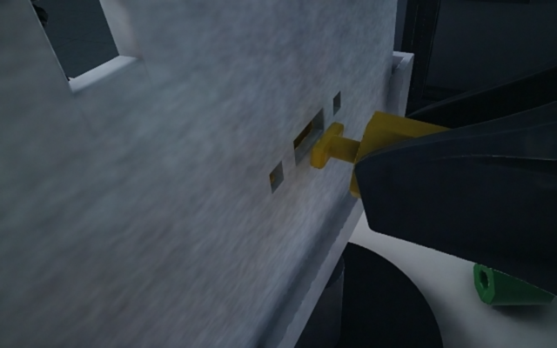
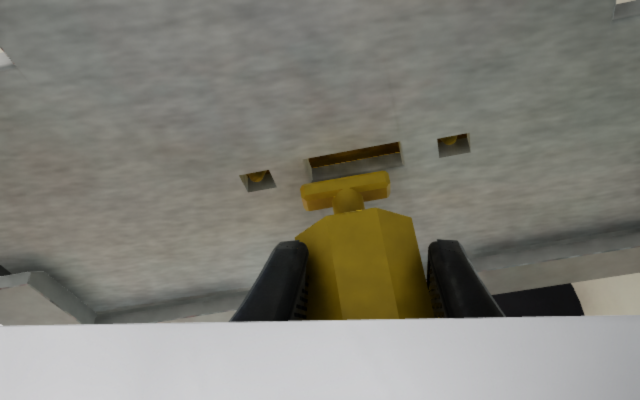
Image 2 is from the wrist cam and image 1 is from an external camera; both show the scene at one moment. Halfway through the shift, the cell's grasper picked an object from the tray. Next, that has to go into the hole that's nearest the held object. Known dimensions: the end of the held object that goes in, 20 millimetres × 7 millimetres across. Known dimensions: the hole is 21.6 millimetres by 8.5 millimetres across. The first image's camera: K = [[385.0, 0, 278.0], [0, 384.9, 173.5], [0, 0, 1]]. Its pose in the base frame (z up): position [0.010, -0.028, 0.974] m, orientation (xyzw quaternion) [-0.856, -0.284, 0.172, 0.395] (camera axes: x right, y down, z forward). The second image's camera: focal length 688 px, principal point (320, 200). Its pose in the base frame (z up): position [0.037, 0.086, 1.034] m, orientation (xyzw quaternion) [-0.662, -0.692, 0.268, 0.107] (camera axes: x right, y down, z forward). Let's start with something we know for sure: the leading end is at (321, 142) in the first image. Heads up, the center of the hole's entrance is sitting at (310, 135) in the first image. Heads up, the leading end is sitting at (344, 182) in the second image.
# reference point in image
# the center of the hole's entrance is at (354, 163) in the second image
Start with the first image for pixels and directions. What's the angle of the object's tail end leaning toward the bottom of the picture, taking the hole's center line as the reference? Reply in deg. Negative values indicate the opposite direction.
+4.1

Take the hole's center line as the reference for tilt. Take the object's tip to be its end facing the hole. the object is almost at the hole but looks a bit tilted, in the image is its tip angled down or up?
its tip is angled up.

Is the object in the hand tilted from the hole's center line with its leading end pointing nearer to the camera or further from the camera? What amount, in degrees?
6.6 deg nearer

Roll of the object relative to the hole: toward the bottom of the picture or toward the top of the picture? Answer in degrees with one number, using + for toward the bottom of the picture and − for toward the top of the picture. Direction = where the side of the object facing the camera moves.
-6.1
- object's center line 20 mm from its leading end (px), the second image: (358, 263)

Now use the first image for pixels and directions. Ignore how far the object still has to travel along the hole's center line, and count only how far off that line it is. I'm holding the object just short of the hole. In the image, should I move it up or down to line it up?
up

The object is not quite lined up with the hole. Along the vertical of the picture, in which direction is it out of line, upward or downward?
Downward
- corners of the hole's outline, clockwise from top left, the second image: (304, 161), (398, 143), (402, 166), (312, 182)
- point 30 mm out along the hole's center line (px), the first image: (404, 154)
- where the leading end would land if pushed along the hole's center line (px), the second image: (342, 165)

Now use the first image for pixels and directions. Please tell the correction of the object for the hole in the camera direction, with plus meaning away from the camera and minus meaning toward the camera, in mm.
+2.3 mm
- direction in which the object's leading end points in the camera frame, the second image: [-0.14, -0.87, 0.47]
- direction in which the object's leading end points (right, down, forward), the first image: [-0.90, -0.29, 0.32]
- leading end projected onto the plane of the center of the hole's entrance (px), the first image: (306, 139)
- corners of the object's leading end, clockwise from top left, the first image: (332, 119), (329, 138), (308, 167), (310, 147)

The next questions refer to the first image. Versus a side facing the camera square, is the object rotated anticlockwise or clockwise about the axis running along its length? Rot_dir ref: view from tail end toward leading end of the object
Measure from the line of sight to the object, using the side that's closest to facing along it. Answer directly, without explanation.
anticlockwise
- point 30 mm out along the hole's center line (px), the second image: (367, 279)
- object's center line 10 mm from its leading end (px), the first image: (351, 151)
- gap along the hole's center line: 4.9 mm

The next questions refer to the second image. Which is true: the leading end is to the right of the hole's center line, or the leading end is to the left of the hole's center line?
left

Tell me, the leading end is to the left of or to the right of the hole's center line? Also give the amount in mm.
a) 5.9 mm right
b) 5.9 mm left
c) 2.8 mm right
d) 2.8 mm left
d
